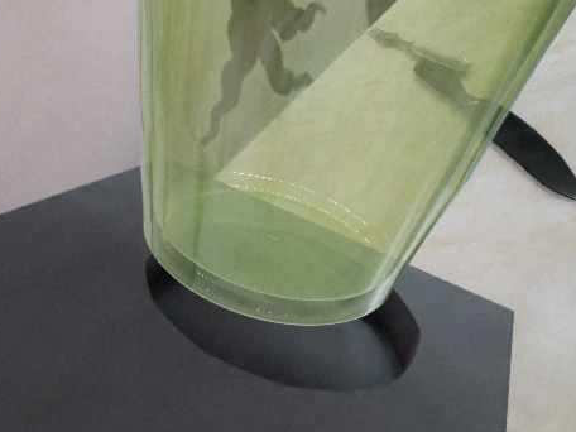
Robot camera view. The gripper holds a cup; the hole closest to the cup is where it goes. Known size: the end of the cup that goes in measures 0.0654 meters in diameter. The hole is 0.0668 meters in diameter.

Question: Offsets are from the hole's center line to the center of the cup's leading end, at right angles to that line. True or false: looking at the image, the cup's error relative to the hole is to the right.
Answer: False
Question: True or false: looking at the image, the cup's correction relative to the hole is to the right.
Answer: True
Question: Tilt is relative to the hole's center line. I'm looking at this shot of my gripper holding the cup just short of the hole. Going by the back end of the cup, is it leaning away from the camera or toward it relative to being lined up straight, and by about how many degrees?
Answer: Toward the camera, 4°
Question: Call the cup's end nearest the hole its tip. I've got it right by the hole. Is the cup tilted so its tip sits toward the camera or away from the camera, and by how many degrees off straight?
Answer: Tip away from the camera, 4°
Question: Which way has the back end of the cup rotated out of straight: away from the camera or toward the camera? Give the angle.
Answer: Toward the camera, 4°
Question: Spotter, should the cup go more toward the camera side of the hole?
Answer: Yes
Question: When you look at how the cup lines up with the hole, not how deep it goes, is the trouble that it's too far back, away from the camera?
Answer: Yes
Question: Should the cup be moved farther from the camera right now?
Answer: No
